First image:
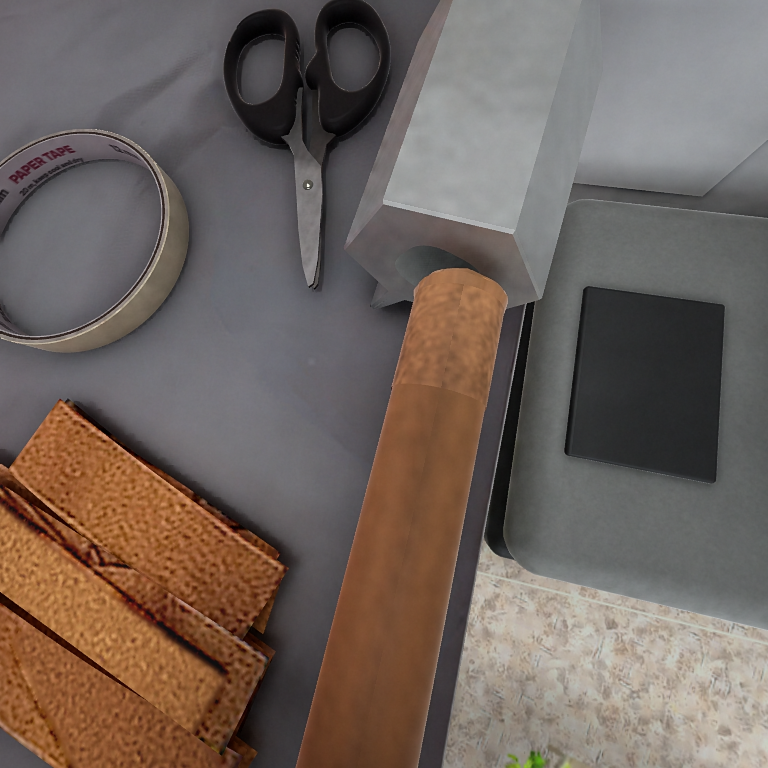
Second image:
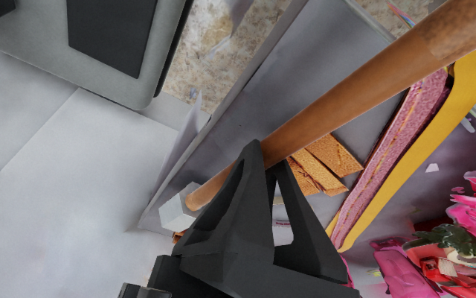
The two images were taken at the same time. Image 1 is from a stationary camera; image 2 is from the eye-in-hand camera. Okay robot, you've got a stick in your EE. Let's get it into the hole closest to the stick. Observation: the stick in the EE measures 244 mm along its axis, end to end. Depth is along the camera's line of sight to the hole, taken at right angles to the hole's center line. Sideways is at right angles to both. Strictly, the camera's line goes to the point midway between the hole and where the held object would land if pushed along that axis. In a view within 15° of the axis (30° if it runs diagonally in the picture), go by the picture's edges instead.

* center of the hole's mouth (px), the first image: (438, 274)
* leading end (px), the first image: (460, 292)
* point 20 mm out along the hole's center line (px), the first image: (412, 356)
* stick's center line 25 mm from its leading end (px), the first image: (434, 410)
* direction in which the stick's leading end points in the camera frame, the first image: [0.25, -0.94, 0.23]
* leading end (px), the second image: (193, 202)
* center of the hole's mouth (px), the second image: (197, 200)
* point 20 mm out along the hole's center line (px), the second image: (205, 194)
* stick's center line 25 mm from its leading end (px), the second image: (202, 195)
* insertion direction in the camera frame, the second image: [-0.59, 0.46, 0.66]
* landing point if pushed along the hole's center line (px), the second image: (190, 203)
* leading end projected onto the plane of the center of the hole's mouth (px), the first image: (468, 266)

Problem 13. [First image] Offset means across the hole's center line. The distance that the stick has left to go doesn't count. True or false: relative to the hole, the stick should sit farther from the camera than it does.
True

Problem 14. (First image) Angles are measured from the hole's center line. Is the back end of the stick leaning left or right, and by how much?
Right, 4°

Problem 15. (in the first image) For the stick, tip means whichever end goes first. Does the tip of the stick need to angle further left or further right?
Further right

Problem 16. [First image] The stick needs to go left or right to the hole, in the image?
Left

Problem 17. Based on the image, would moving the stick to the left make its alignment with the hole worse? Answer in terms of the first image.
No

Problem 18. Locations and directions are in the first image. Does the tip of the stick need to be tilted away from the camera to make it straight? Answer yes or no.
no

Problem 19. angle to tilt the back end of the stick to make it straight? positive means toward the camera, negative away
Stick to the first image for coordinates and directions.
-5°
